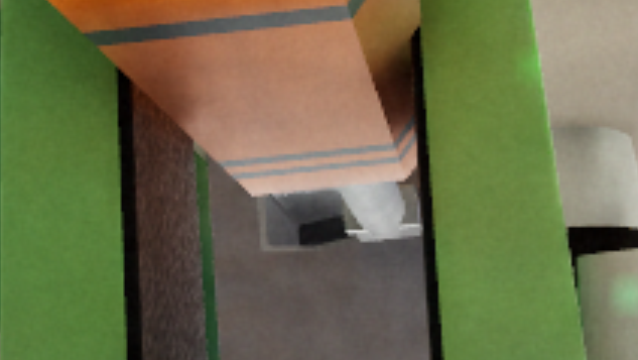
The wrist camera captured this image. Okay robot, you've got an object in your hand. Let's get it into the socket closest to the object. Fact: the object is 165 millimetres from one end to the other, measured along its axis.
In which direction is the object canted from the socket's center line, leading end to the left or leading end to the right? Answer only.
left

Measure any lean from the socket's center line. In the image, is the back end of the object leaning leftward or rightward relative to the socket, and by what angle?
Rightward, 4°

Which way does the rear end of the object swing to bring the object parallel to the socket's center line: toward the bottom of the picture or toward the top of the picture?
up

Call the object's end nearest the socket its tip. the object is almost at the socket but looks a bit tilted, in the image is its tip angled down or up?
its tip is angled up.

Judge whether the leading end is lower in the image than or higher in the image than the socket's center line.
lower

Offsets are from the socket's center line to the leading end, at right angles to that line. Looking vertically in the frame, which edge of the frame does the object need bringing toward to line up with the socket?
The top edge
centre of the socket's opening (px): (310, 211)
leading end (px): (391, 231)
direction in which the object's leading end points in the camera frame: [0.02, 0.20, 0.98]
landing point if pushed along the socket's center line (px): (392, 232)
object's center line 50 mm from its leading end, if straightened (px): (332, 142)
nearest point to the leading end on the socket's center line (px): (310, 210)
